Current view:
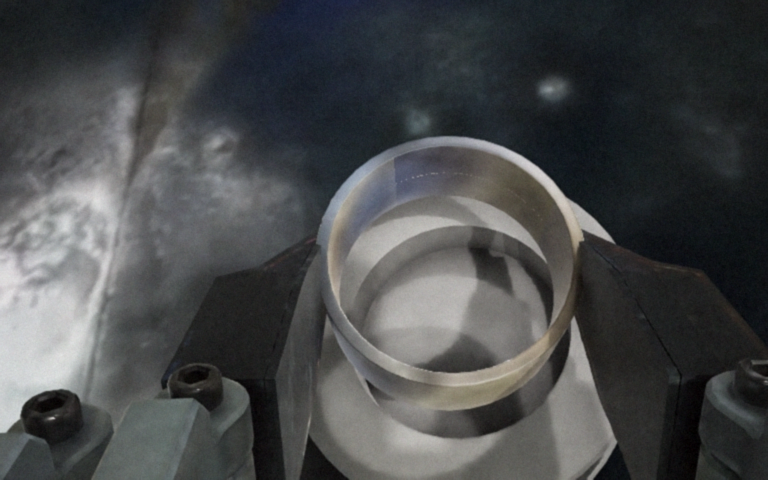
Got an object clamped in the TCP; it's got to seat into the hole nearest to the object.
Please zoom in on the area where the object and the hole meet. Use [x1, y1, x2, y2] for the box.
[250, 40, 690, 480]
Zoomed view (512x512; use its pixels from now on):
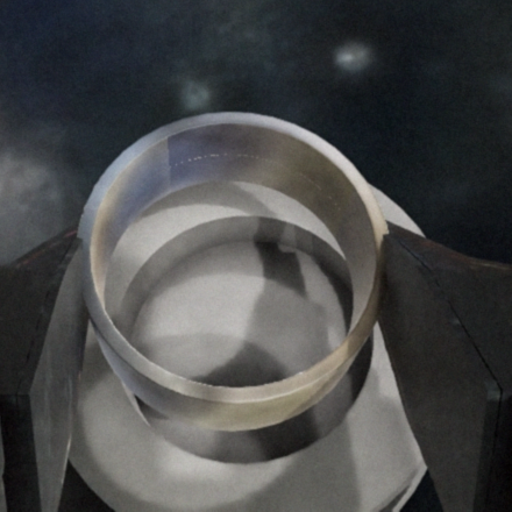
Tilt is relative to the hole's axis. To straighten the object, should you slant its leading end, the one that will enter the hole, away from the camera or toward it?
toward
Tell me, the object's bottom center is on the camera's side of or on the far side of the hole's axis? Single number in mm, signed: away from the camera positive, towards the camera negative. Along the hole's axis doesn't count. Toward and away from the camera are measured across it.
0
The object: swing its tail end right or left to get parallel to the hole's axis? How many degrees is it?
Left, 8°
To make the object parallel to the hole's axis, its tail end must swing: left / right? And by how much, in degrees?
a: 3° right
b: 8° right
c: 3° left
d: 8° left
d
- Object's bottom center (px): (227, 292)
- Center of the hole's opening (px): (240, 332)
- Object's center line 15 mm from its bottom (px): (231, 258)
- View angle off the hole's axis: 19°
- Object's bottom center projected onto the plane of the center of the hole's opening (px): (240, 329)
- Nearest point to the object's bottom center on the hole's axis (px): (228, 295)
